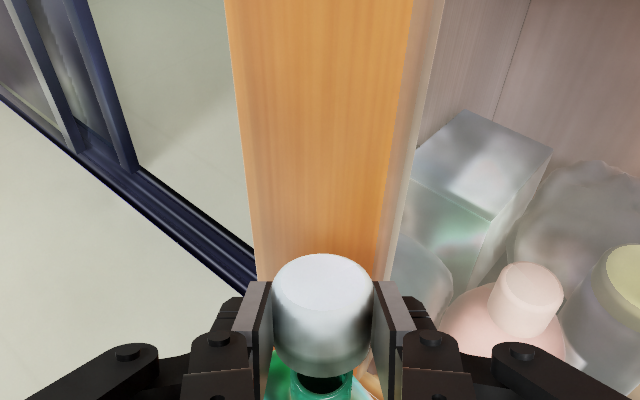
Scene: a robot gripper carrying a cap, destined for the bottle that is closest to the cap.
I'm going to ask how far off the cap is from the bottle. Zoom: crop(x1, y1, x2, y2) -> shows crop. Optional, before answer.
crop(240, 220, 420, 400)
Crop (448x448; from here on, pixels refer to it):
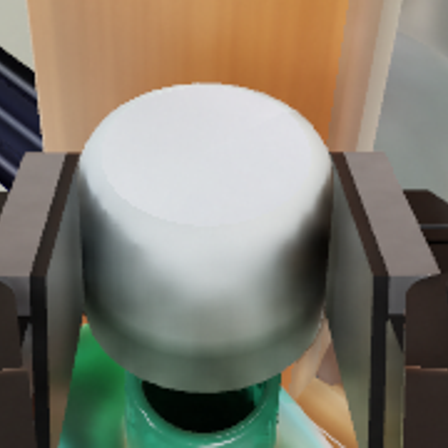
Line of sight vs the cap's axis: 43°
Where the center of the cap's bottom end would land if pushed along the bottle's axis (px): [201, 369]
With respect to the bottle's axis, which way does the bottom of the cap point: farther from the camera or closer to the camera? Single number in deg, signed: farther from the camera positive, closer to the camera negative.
-14
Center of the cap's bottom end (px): [204, 294]
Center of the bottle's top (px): [203, 370]
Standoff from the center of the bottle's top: 21.3 mm
